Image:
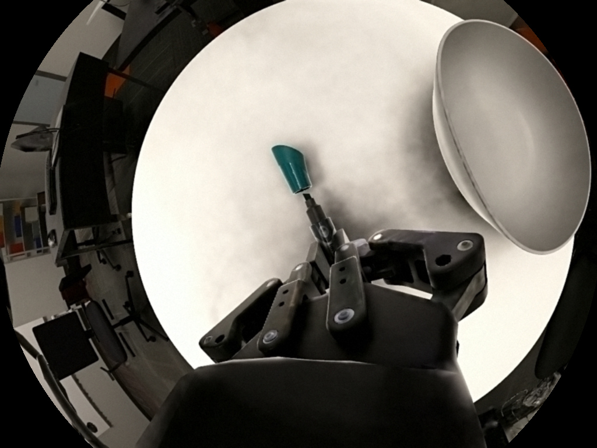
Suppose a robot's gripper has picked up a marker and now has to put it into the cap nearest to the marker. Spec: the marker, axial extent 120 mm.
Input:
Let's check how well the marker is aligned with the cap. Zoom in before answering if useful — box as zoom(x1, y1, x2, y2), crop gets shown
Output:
zoom(260, 170, 360, 270)
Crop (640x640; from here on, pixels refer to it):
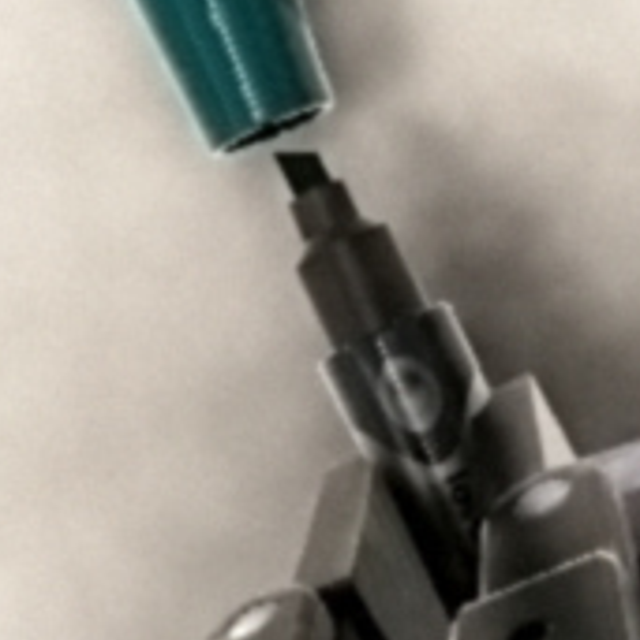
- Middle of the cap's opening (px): (273, 130)
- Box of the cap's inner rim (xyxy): [220, 107, 324, 153]
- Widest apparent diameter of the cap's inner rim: 113 px
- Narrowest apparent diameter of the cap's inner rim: 13 px
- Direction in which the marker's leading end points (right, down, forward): [-0.42, -0.90, 0.08]
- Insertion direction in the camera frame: [-0.40, -0.92, -0.02]
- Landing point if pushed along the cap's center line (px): (275, 124)
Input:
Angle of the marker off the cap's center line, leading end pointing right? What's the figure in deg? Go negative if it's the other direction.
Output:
-2
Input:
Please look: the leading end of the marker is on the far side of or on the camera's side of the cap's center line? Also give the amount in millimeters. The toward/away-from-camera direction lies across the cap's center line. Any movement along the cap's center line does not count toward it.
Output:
Unclear from this view: somewhere between 9 mm to the camera's side and 8 mm to the far side. A closer look or another angle would help.
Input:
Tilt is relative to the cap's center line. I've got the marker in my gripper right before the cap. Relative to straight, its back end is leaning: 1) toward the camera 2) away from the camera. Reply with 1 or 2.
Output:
1
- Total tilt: 6 deg
